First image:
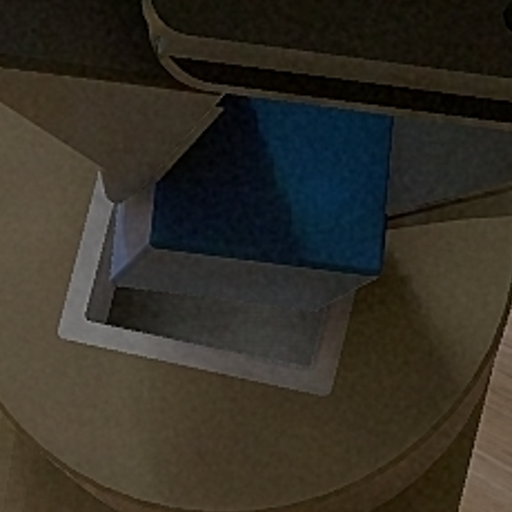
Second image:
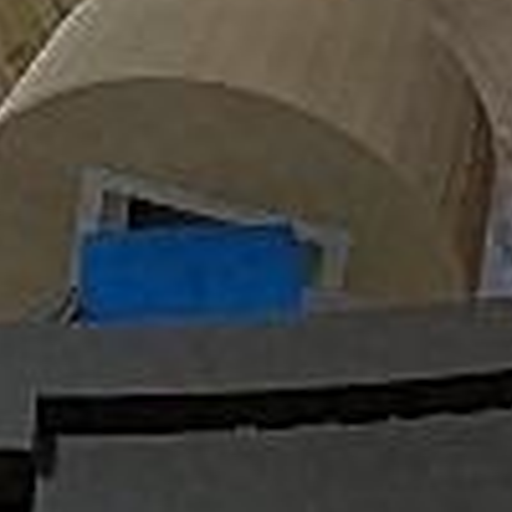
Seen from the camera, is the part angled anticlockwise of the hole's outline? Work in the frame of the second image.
Yes
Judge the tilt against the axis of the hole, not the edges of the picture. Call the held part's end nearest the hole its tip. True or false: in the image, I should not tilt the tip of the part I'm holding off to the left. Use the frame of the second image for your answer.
True
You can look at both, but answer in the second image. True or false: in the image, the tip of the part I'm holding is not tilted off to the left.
False
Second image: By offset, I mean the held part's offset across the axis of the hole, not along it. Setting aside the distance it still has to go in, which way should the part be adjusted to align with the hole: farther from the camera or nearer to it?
Farther
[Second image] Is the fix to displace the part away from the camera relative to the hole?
Yes
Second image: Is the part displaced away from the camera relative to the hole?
No
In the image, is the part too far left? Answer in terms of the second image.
Yes
